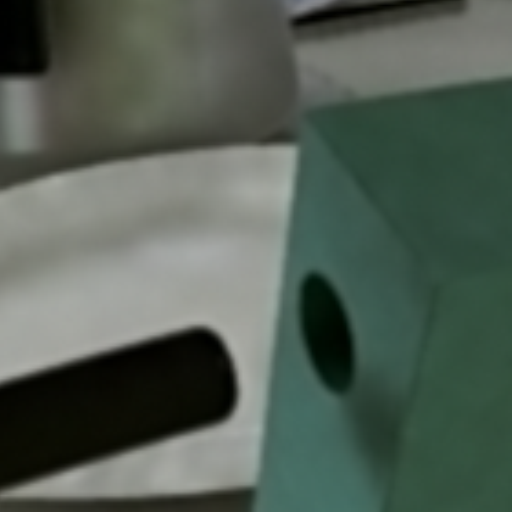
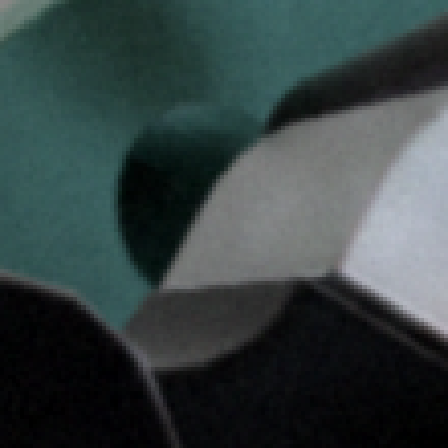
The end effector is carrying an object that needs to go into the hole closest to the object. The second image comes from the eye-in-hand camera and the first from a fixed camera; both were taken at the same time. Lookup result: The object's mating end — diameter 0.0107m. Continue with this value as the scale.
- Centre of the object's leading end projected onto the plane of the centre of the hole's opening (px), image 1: (320, 345)
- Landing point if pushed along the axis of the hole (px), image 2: (242, 195)
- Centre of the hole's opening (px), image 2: (212, 207)
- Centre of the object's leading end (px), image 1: (224, 370)
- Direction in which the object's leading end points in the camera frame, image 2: [-0.49, 0.30, 0.82]
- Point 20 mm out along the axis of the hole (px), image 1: (145, 380)
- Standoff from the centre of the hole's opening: 11.1 mm
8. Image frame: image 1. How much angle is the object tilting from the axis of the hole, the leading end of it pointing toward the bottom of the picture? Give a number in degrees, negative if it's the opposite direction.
-1
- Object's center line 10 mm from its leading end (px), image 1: (134, 395)
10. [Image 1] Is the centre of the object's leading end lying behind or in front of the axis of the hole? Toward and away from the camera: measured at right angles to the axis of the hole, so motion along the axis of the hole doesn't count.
Behind
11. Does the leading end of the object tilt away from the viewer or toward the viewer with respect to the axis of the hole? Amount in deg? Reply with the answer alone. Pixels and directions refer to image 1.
Away, 1°
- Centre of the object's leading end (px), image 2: (326, 165)
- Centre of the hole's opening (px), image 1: (325, 333)
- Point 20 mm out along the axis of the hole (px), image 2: (368, 151)
